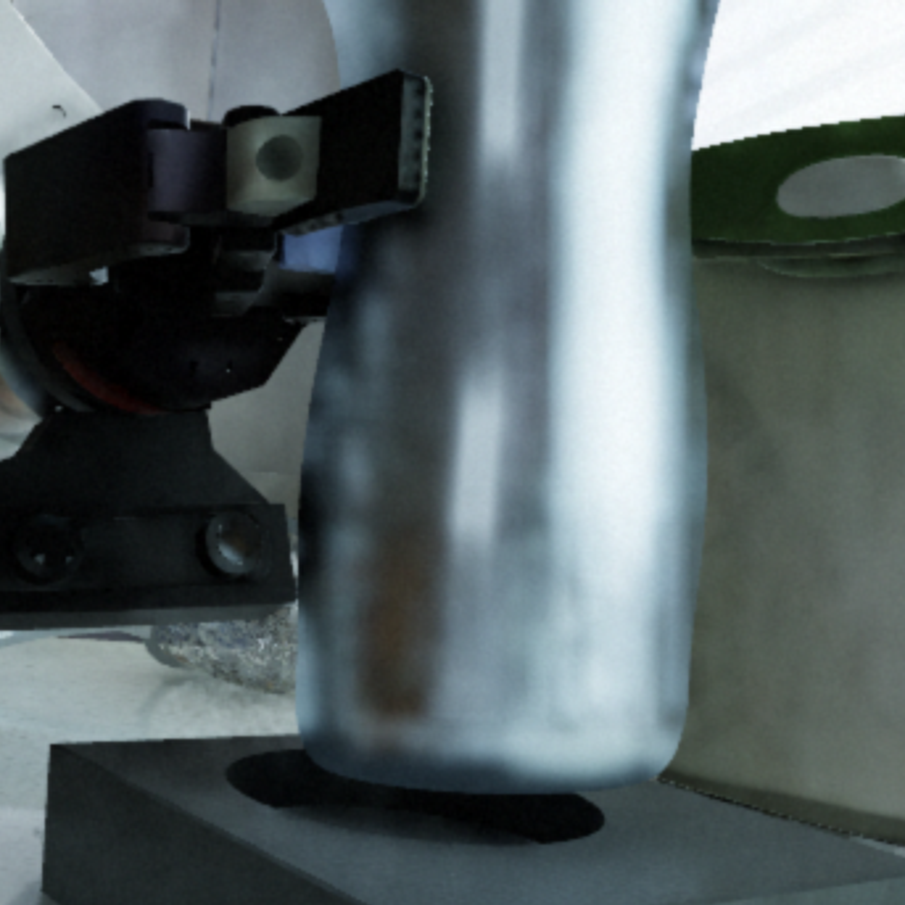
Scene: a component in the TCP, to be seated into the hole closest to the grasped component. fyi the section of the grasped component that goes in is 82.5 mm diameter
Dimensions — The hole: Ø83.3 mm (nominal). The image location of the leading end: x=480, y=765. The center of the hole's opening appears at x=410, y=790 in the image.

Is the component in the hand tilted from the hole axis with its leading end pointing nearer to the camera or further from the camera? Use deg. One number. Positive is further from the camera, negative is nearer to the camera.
-2

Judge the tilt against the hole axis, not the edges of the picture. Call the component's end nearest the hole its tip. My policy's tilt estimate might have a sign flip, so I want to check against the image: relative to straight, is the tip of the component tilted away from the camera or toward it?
The tip is tilted toward the camera.

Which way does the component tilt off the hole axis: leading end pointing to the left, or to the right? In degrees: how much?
6 degrees right

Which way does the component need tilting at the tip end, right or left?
Left

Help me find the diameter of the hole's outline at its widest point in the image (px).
382

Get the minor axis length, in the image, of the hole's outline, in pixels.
84

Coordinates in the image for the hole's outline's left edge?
x=228, y=766

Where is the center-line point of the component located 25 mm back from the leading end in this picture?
x=486, y=651

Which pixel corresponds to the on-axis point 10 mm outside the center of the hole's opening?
x=416, y=747

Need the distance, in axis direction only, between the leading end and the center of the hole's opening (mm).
7.2

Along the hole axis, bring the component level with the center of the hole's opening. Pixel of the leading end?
x=475, y=796

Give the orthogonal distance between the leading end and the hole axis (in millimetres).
14.5
